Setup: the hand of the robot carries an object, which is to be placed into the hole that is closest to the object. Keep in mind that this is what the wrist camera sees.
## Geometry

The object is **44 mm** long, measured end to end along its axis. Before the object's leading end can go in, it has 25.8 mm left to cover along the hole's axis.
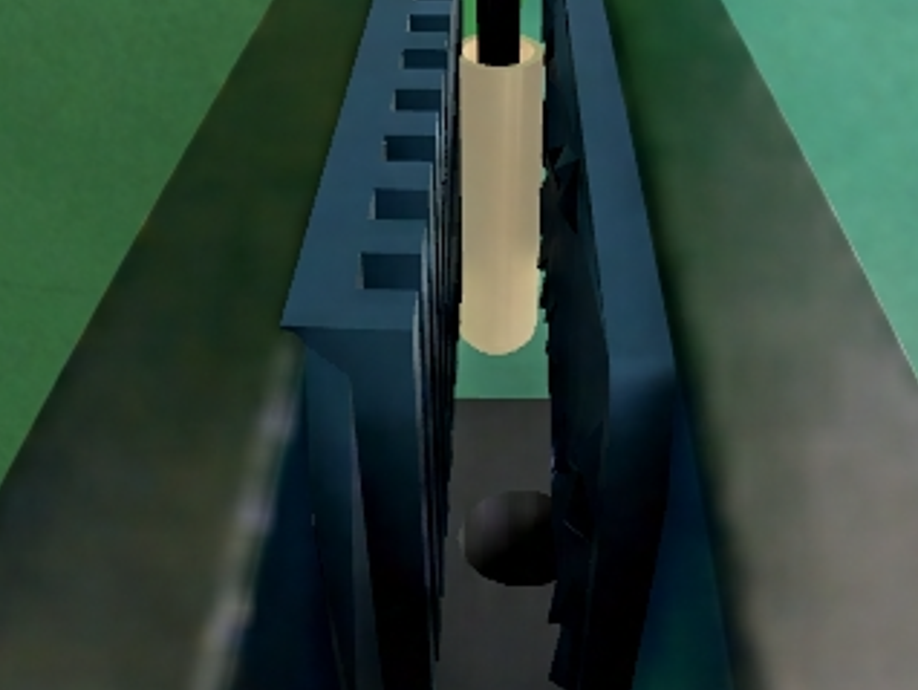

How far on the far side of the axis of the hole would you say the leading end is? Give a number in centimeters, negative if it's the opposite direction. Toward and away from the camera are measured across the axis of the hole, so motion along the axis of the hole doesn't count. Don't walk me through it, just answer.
-0.3
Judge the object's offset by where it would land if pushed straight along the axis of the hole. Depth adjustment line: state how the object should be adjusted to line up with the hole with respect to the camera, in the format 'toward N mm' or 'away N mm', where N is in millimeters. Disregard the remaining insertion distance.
away 3 mm
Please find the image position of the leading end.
(496, 338)
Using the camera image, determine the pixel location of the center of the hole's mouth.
(523, 537)
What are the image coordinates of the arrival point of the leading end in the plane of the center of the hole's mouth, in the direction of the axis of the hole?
(492, 563)
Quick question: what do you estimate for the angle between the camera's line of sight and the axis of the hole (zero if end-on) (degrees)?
41
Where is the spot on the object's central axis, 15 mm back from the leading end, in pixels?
(497, 161)
